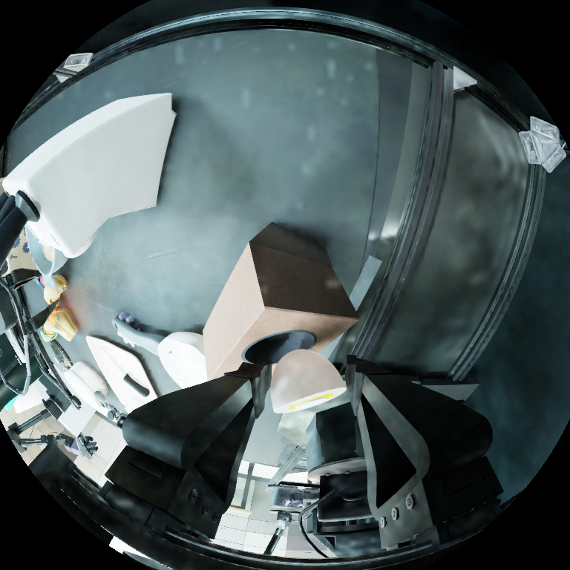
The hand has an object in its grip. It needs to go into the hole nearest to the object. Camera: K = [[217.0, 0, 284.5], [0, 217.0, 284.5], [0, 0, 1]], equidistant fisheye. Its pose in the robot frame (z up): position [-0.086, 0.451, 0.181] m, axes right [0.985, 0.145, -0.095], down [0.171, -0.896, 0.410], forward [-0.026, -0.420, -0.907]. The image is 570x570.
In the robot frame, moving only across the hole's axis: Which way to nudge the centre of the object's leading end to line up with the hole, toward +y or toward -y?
-y
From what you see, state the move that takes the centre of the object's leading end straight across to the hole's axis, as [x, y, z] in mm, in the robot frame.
[-6.4, -2.3, 2.0]
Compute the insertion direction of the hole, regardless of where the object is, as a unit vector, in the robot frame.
[-0.40, 0.36, -0.84]
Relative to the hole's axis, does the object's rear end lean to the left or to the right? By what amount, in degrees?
0°
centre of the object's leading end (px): [294, 352]
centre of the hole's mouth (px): [280, 350]
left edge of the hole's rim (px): [246, 359]
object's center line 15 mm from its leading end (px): [302, 377]
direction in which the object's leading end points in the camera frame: [-0.26, -0.72, 0.64]
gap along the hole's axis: 4 mm
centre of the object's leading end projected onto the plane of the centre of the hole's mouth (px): [292, 346]
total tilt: 2°
